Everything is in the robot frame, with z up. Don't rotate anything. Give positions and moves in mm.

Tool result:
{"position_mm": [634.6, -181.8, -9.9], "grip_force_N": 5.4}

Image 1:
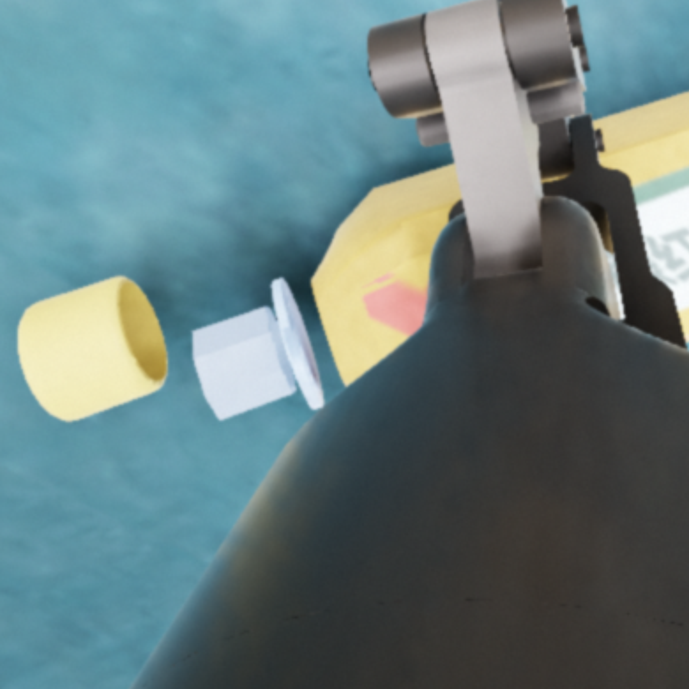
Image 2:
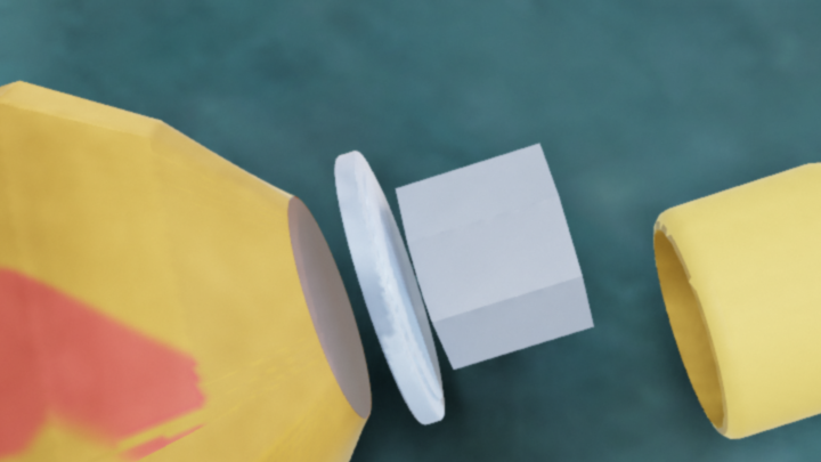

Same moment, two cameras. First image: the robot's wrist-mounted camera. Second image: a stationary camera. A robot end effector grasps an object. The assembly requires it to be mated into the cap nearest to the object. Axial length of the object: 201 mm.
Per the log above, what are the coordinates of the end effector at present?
[634.6, -181.8, -9.9]
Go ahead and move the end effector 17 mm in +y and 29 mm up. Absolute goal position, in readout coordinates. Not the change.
[634.6, -164.8, 19.1]
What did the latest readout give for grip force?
5.4 N
